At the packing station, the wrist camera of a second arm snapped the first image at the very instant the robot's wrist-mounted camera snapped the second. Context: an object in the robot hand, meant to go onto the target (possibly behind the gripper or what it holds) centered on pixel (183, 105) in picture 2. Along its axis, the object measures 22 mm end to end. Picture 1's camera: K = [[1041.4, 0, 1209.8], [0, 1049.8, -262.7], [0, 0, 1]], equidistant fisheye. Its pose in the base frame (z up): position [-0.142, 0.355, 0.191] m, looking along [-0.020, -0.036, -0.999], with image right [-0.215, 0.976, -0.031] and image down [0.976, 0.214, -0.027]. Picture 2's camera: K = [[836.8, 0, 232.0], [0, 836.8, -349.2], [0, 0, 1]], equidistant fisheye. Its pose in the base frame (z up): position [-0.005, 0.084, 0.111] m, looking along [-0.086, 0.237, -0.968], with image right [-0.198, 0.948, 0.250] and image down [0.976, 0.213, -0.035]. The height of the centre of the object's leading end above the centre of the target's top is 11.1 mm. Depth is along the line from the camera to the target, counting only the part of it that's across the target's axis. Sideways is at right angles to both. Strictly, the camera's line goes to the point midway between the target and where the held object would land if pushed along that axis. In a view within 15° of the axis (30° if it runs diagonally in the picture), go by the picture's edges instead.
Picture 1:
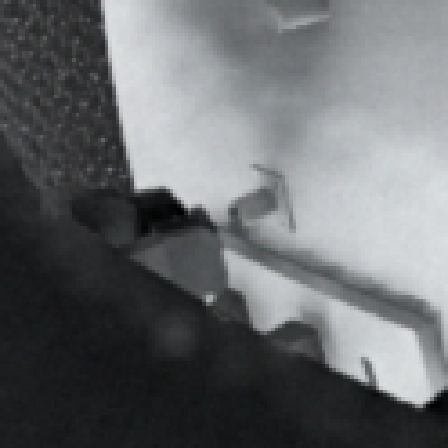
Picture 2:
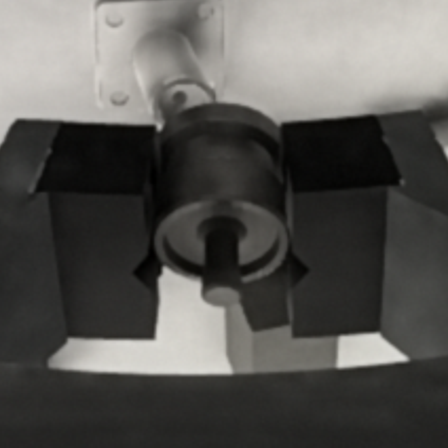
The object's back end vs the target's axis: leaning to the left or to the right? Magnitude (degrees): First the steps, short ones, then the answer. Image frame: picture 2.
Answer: Leading end at [220, 150]
20 mm back along its center line: [221, 280]
If it were straight, that would be at [273, 256]
The difference has a component of 58.0 px to the left
At about 11.0 px/mm, that's 58.0 / 11.0 = 5.3 mm
Its back end leans asin(5.3 / 20) = 15° that way, so its leading end points to the right
Final answer: Left, 15 degrees
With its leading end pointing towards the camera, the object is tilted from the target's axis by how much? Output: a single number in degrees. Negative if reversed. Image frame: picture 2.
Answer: 3
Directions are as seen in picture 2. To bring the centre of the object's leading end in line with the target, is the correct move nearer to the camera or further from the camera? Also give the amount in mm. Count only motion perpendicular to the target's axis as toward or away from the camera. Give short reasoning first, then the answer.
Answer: Picture 2: leading end at [220, 150], target at [183, 105]
Picture 1: leading end at [211, 228], target at [234, 214]
Let g be the gap along the axis, d the offset away from picture 2's camera, and s the offset to the right in picture 2
s ≈ 1.7 mm
In picture 2 it looks 6.3 mm out along the axis: 0.51 g + 0.86 d - 0.01 s = 6.3
In picture 1 it looks 8.9 mm out along the axis: 0.87 g + 0.05 d - 0.49 s = 8.9
Solving: g = 11.1 mm, d = 0.7 mm
Final answer: Nearer, 0.7 mm
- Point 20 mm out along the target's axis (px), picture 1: [185, 235]
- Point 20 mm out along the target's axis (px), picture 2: [223, 194]
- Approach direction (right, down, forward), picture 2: [-0.25, 0.03, 0.97]
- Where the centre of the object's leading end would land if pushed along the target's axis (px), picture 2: [198, 105]
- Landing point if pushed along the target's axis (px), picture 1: [238, 217]
